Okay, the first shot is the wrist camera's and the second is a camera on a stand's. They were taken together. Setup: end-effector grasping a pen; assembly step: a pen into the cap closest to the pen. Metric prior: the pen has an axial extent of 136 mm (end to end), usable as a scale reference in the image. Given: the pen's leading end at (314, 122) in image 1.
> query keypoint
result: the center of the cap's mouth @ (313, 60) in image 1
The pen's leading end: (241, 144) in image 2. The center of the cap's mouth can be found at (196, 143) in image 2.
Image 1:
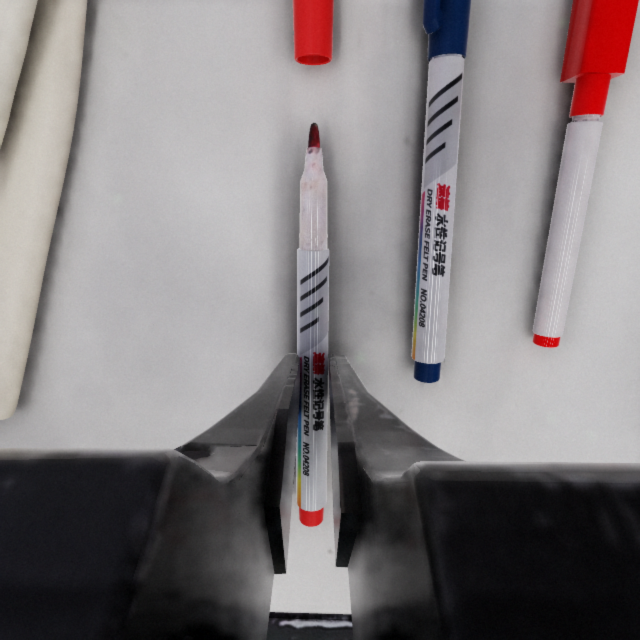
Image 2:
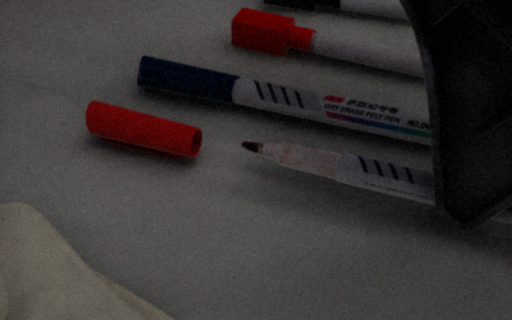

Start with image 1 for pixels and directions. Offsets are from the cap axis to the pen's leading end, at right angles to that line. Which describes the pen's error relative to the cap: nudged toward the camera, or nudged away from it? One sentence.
It's nudged toward the camera.
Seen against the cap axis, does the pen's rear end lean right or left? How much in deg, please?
1° left
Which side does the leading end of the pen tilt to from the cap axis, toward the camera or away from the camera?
Away
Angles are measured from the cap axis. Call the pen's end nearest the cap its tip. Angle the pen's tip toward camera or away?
toward
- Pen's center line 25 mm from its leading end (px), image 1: (313, 211)
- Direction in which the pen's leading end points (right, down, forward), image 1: [0.01, -0.96, -0.26]
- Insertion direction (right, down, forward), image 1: [0.00, -0.96, -0.29]
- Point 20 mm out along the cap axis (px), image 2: (248, 156)
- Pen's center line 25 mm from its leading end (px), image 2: (309, 159)
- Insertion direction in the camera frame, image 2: [-0.93, -0.23, 0.30]
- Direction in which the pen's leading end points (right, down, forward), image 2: [-0.92, -0.22, 0.32]
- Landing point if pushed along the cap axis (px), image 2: (196, 132)
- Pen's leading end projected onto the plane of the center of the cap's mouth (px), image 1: (314, 55)
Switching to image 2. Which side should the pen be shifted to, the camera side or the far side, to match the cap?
The far side, 2 mm.
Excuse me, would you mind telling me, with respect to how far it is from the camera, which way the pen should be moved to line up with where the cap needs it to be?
Farther from the camera
